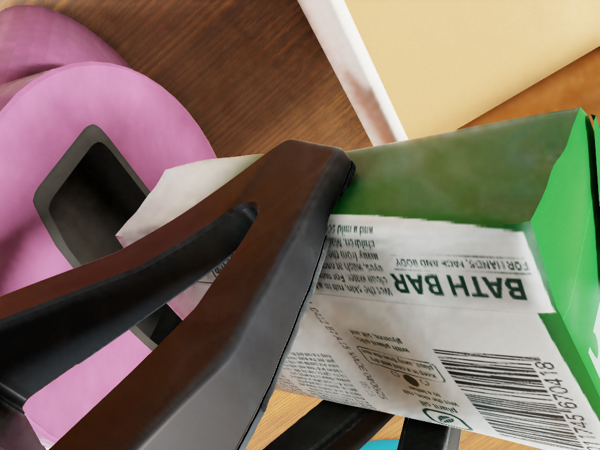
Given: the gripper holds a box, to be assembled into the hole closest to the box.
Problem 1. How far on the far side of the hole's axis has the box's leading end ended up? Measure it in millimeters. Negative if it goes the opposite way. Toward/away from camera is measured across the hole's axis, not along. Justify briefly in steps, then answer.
Leading end at (212, 282), hole at (137, 255)
Gap along the axis ≈ 25.0 mm
Pushed straight in, it lands at (130, 286)
Its miss has a component of 8.6 px to the near side
Scale that way ≈ 2.75 px/mm
Offset = 8.6 / 2.75 = 3.1 mm
Answer: -3.1

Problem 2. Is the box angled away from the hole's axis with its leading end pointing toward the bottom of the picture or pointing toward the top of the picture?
up

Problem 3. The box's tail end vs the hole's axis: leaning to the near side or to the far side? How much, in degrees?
15° to the near side
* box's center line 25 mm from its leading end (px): (292, 287)
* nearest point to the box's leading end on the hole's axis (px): (218, 249)
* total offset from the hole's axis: 8.2 mm
